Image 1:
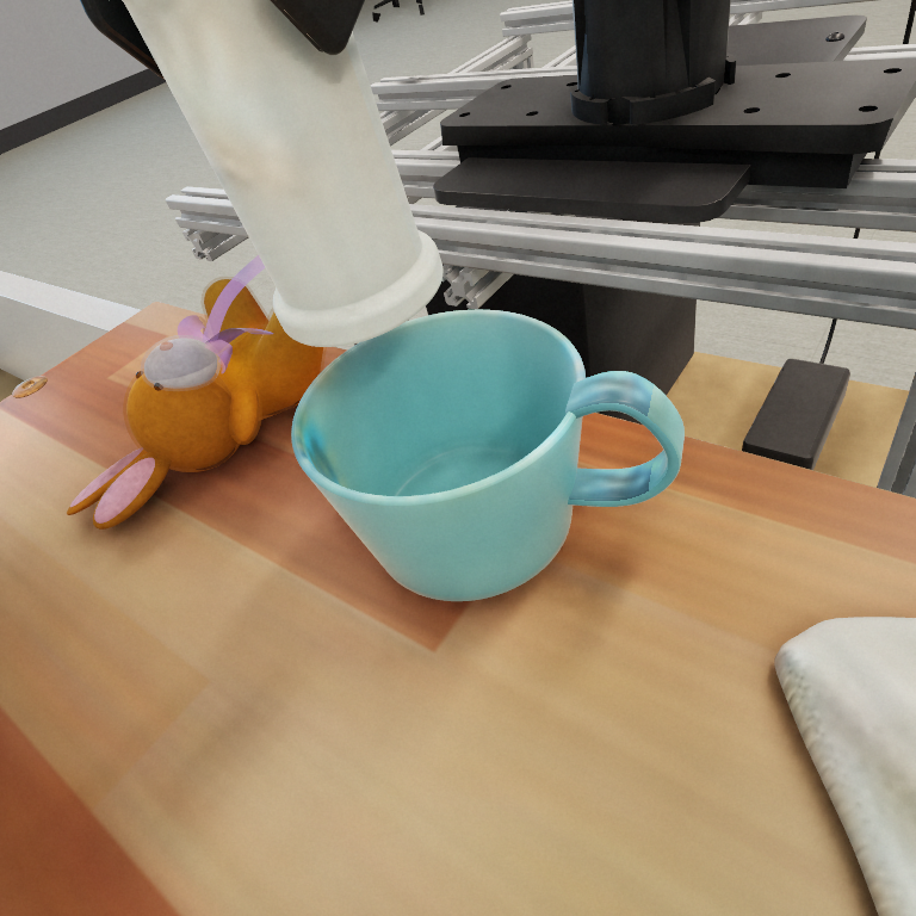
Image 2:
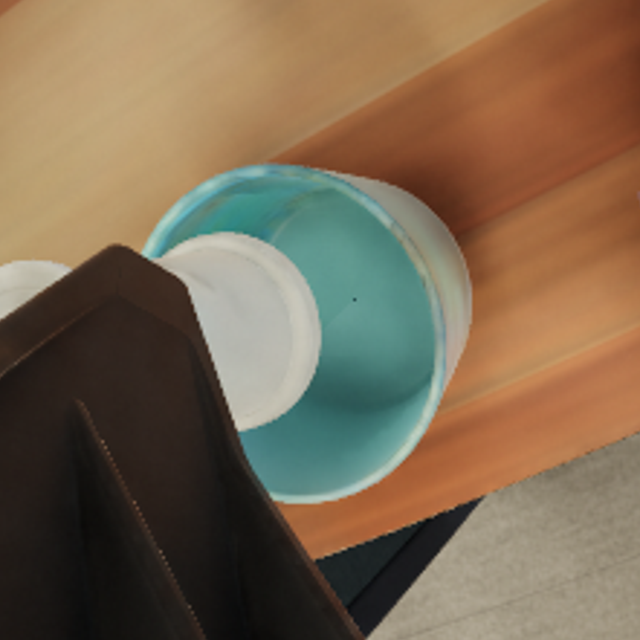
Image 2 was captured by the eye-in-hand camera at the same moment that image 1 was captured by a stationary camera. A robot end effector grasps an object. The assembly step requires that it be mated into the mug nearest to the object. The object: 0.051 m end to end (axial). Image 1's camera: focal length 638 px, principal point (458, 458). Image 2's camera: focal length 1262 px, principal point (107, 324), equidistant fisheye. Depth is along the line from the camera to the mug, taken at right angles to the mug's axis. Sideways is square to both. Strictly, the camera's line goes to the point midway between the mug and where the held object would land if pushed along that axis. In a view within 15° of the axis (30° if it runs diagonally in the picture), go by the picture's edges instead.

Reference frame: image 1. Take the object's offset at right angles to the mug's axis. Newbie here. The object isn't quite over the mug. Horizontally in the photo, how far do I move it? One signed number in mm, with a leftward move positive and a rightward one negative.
-7.0 mm
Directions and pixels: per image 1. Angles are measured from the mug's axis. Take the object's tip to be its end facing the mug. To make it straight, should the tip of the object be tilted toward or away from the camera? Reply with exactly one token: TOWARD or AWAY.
TOWARD
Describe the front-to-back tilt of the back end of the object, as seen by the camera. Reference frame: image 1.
Leaning toward the camera
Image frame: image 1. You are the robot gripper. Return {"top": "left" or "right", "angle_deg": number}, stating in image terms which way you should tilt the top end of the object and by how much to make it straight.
{"top": "right", "angle_deg": 3}
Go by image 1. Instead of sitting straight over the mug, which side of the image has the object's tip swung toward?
Right
